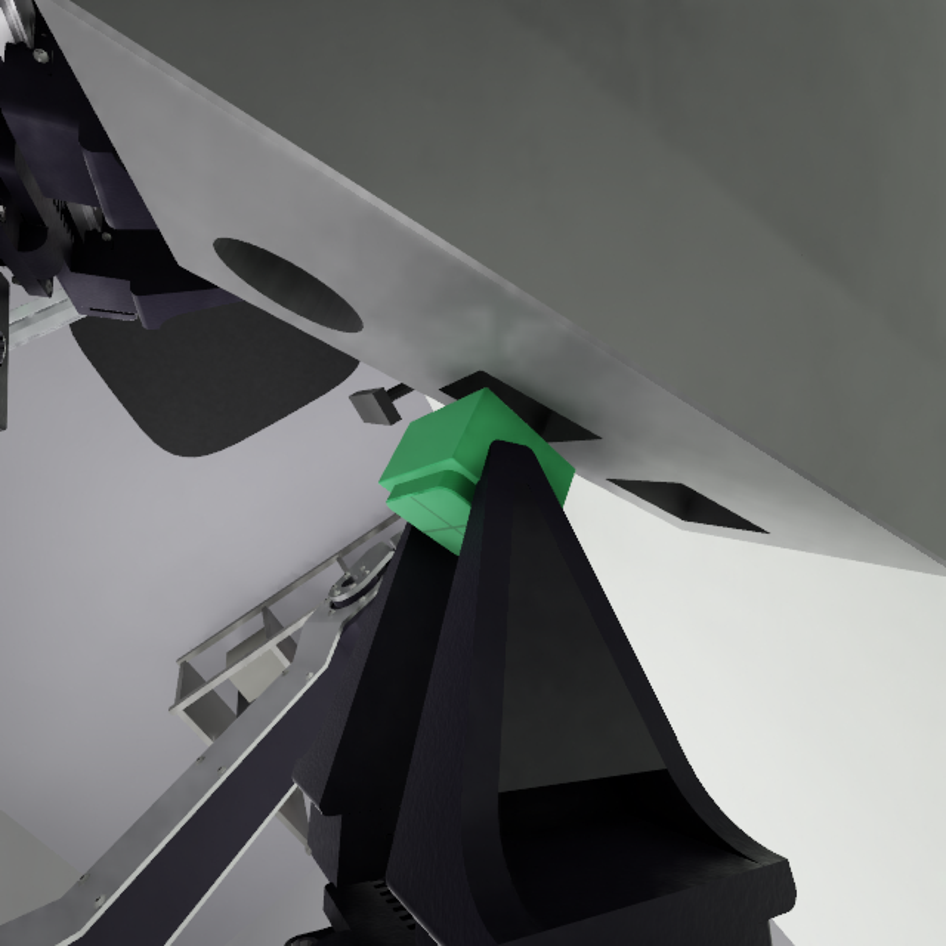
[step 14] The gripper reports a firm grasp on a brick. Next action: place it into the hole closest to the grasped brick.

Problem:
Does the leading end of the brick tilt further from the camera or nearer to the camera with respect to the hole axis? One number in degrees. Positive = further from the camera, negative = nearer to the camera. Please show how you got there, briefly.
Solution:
If it were straight, the brick would be seen about 80° from end-on
It's seen about 59° from end-on
Its back end leans 80 - 59 = 21° nearer to the camera, so its leading end points further from the camera
Final answer: 21
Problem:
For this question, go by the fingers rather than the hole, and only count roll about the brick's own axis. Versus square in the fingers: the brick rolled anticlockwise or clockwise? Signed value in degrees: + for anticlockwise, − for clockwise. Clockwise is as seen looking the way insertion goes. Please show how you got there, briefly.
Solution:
Across its leading end, its midline runs from (444,406) to (531,480)
Square in the fingers, that would run from (438,410) to (538,478)
So it's rolled about 10° clockwise
Final answer: -10
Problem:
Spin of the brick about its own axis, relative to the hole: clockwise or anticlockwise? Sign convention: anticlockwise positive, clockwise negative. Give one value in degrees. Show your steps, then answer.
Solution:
Across its leading end, its midline runs from (444,406) to (531,480)
Matched to the hole, that would run from (437,410) to (538,478)
So it's rolled about 11° clockwise
Final answer: -11
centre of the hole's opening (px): (514,412)
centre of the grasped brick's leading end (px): (489,445)
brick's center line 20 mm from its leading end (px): (460,513)
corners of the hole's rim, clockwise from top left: (437,389), (481,369), (603,439), (538,443)
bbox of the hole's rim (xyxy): [437, 369, 603, 443]
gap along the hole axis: 10.4 mm
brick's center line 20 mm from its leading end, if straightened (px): (457,519)
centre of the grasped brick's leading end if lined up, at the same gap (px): (497,449)
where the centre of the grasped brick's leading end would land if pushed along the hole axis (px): (506,408)
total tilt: 21 degrees
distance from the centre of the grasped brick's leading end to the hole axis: 2.4 mm
